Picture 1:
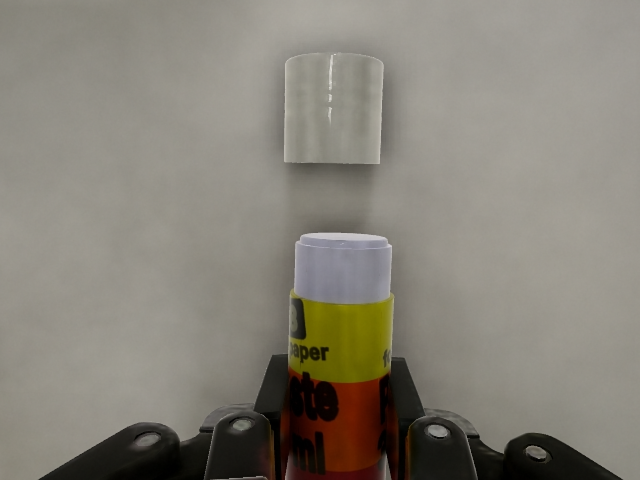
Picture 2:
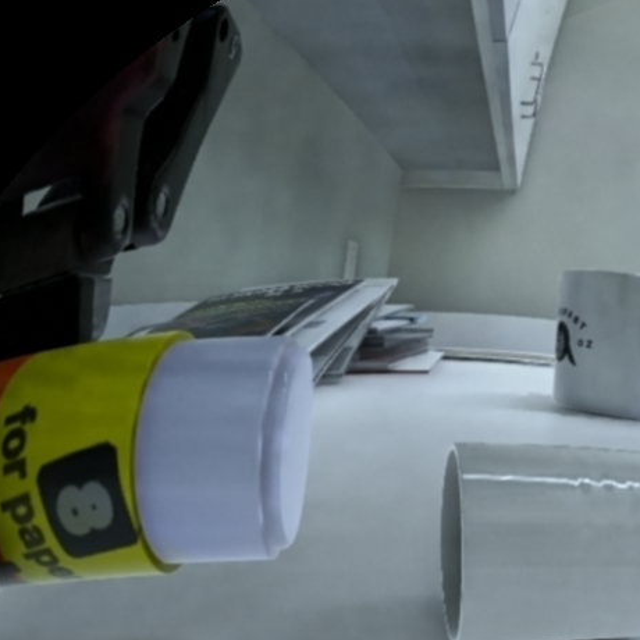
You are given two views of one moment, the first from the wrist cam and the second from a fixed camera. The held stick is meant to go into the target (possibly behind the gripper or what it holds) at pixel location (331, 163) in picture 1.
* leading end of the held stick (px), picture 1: (343, 236)
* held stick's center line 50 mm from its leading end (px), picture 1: (337, 408)
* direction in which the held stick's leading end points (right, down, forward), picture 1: [0.03, -0.99, -0.10]
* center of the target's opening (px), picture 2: (449, 546)
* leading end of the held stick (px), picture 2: (297, 447)
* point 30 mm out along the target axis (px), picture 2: (239, 562)
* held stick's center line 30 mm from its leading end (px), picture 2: (83, 461)
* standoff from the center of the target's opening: 20 mm
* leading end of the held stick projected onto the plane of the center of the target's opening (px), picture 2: (459, 440)
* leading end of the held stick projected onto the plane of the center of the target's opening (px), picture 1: (346, 163)
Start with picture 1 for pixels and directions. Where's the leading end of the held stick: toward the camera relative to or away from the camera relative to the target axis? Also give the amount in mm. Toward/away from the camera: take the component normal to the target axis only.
toward, 16 mm
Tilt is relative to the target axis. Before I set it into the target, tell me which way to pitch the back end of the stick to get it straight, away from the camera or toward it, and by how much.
Away from the camera by 4°
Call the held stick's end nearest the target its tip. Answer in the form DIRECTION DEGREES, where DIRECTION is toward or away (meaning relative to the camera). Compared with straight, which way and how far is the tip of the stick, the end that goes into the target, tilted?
away 4
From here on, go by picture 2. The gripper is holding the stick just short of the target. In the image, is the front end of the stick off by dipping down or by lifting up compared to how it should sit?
down
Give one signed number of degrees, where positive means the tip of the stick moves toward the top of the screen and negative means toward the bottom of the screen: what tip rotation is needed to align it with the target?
4
